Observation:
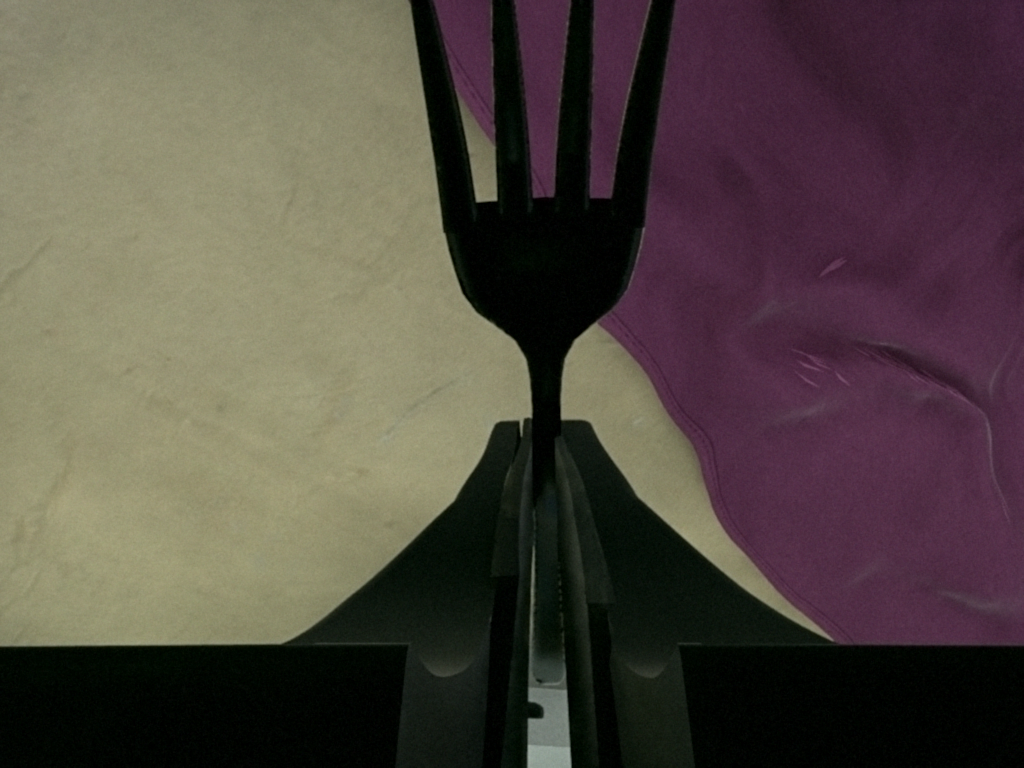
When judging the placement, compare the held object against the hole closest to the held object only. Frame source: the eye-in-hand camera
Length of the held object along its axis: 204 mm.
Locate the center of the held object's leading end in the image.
(548, 682)

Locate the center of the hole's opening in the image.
(523, 709)

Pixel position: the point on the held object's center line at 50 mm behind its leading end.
(548, 613)

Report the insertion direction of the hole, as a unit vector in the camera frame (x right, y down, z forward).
[-0.27, 0.55, 0.79]

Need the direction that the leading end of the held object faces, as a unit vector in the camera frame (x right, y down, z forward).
[0.03, 0.56, 0.83]

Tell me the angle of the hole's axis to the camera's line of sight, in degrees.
22.4°

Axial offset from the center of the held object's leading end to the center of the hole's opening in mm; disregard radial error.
13.8 mm

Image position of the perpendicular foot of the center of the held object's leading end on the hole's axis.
(537, 694)

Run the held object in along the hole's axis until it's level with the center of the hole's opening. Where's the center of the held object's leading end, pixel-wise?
(533, 698)

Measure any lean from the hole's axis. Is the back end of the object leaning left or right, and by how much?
Left, 17.3°

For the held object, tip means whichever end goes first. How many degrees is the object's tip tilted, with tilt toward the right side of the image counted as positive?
17.3°

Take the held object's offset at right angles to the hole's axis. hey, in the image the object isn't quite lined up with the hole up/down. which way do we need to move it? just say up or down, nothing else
down
